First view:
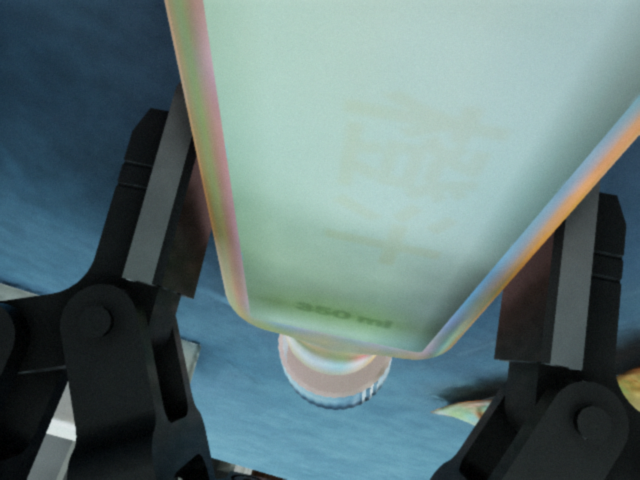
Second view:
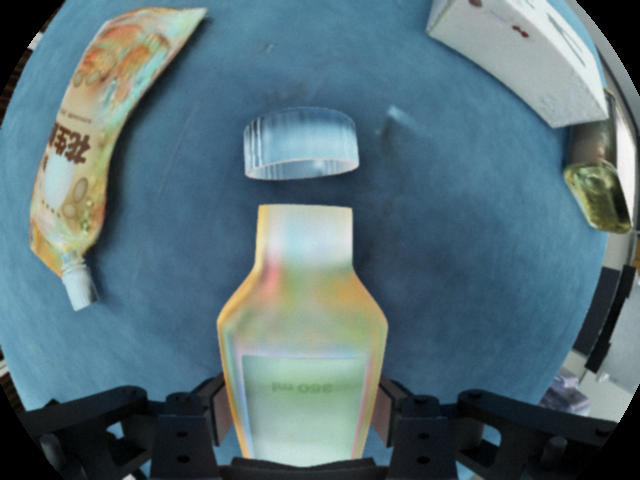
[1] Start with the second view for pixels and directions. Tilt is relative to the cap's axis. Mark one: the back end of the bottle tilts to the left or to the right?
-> left
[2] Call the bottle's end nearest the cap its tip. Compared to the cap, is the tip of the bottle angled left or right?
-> Right.
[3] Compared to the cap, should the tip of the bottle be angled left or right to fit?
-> Left.
